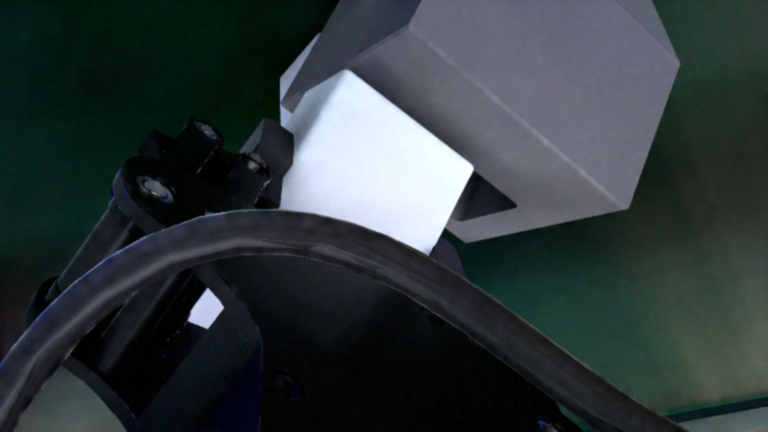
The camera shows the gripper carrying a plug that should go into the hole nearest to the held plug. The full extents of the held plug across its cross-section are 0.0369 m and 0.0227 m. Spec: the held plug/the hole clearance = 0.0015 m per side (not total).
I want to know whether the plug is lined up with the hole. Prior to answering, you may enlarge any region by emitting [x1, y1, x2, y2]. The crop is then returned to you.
[160, 0, 580, 420]
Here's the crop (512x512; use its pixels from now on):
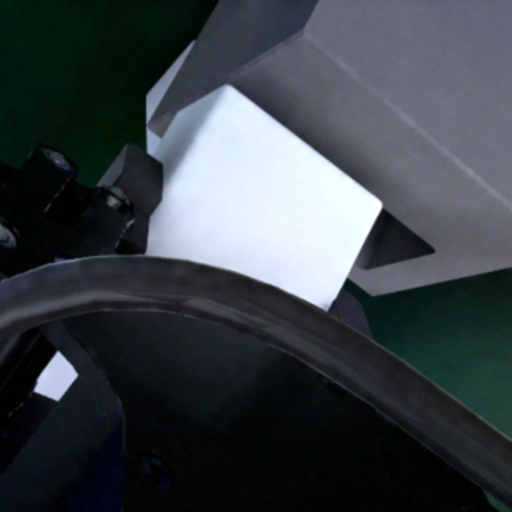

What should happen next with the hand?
Swing the plug's rear end 2 deg right and 5 deg toward the camera, pivoting on its leading end. Shift the plug 13 mm right and 19 mm away from the camera. Then slide it straight in.

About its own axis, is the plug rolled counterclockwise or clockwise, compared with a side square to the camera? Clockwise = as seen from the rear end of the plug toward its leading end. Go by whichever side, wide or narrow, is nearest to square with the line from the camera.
clockwise

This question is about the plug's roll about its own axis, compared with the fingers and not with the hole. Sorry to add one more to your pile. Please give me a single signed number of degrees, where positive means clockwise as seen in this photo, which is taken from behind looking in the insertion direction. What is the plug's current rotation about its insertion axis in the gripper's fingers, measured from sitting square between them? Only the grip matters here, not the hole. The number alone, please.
4

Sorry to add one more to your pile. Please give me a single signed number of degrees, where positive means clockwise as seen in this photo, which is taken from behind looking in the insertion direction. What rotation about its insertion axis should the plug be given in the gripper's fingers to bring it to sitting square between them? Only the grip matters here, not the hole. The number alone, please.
-4

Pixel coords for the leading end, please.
[280, 155]

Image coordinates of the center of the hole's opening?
[329, 208]

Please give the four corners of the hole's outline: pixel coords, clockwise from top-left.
[223, 165], [289, 134], [439, 252], [363, 271]

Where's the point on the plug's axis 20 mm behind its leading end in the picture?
[230, 244]

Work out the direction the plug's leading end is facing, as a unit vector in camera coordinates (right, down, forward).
[0.45, -0.83, 0.33]

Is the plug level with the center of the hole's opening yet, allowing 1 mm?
no

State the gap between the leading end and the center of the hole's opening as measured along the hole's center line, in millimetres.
5 mm

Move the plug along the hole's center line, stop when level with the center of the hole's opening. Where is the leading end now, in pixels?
[290, 136]
